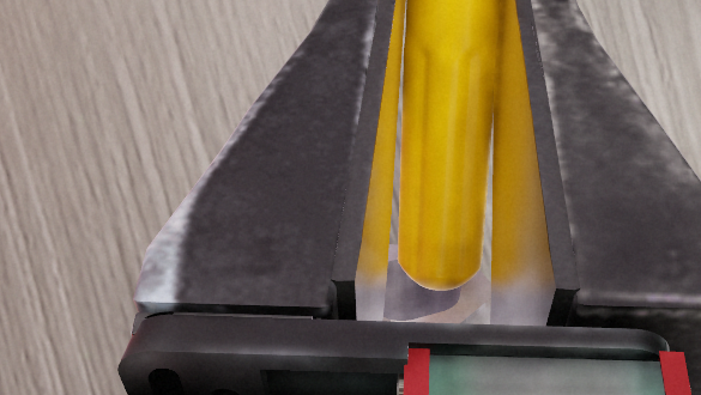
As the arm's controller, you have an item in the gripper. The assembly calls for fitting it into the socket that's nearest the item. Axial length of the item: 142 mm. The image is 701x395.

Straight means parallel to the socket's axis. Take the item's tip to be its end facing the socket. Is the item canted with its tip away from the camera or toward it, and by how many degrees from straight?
Tip toward the camera, 3.7°
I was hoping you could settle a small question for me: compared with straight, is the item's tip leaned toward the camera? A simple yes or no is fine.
Yes
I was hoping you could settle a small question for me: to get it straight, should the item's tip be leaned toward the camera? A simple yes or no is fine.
No
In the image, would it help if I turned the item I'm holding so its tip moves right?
Yes
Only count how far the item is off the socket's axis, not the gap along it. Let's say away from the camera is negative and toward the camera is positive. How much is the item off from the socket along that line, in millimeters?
+4 mm
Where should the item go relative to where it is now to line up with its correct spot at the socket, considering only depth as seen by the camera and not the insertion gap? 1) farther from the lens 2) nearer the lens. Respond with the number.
1
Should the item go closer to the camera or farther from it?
Farther
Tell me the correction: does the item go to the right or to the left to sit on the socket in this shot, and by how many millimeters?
To the left, 6 millimeters
